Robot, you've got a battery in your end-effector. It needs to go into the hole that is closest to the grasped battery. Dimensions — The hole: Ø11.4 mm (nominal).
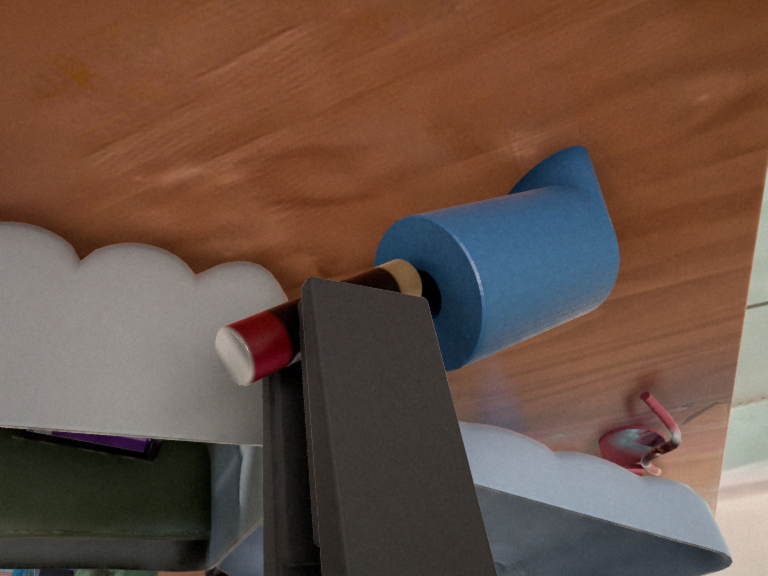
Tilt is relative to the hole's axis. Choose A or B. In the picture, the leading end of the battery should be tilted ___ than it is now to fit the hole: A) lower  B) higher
A

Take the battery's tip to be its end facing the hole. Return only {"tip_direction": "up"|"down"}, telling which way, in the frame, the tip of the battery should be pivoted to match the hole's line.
{"tip_direction": "down"}

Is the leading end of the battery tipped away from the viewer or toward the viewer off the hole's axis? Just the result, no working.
Away

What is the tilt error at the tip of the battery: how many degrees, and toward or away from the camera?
6° away from the camera
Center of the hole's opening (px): (422,295)
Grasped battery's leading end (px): (408,280)
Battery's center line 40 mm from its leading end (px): (254,347)
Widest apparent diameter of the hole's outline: 53 px
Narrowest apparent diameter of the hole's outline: 34 px
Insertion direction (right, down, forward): [0.77, -0.23, 0.60]
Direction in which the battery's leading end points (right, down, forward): [0.67, -0.29, 0.68]
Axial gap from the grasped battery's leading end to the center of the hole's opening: 0.30 cm
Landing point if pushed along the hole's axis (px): (419,277)
